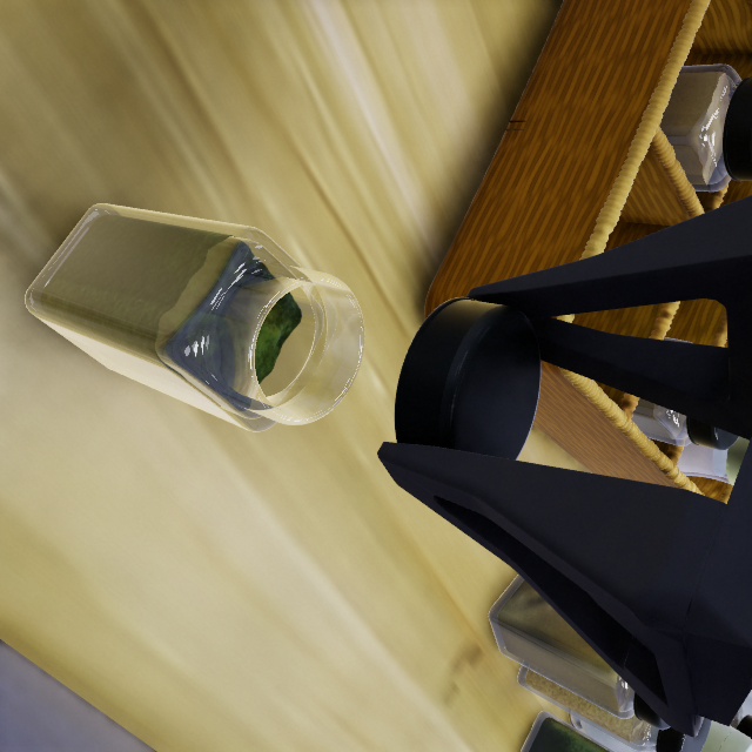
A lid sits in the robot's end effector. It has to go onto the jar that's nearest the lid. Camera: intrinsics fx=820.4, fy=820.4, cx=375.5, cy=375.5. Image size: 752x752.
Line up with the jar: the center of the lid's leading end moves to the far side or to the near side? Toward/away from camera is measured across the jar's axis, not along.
Near side

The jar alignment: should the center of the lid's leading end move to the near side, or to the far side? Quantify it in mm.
Near side, 18.9 mm

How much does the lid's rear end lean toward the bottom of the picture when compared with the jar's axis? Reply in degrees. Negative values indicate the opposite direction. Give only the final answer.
-3

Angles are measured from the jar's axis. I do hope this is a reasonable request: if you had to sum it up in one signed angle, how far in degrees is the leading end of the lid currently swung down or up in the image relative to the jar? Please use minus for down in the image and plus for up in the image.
-3°

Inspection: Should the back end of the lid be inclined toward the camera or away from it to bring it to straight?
The back end should be inclined 7° toward the camera.

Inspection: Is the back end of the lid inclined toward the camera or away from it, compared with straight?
The back end is inclined 7° away from the camera.
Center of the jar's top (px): (311, 349)
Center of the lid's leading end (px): (448, 390)
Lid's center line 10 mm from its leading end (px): (486, 398)
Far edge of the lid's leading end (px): (490, 402)
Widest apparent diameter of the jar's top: 157 px
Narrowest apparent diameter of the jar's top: 116 px
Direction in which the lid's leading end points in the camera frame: [-0.79, -0.18, 0.58]
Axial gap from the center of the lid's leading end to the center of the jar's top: 28.5 mm
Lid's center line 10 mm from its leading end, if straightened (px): (482, 399)
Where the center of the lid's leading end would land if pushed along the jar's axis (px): (363, 365)
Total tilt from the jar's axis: 8°
